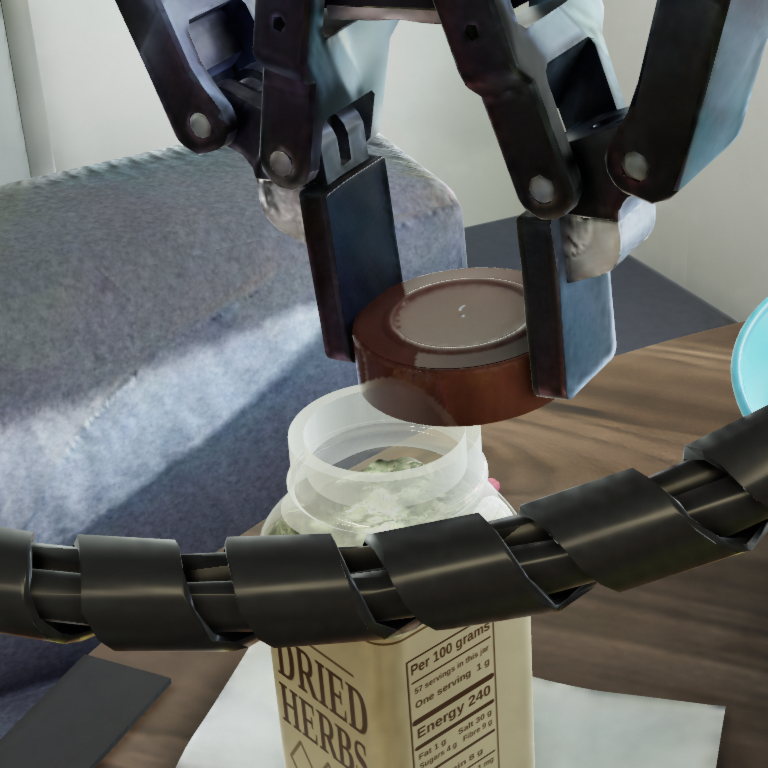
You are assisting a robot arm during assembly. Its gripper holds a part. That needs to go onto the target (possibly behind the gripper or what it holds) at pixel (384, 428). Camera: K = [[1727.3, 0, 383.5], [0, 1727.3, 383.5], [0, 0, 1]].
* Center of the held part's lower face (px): (468, 370)
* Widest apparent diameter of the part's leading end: 222 px
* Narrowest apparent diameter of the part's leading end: 109 px
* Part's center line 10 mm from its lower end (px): (464, 325)
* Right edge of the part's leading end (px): (580, 358)
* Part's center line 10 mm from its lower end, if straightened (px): (466, 325)
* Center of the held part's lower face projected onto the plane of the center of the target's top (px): (469, 385)

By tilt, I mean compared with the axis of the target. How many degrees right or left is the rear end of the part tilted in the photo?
3° left.

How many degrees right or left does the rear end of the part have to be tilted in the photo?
3° right.

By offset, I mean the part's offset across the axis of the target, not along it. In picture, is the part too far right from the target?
Yes

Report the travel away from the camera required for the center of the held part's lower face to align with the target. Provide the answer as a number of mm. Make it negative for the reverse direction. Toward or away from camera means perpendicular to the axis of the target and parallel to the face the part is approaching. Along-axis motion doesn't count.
-15.4

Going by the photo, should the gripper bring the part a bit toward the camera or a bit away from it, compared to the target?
A bit toward the camera, 15.4 mm.
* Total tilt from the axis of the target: 3°
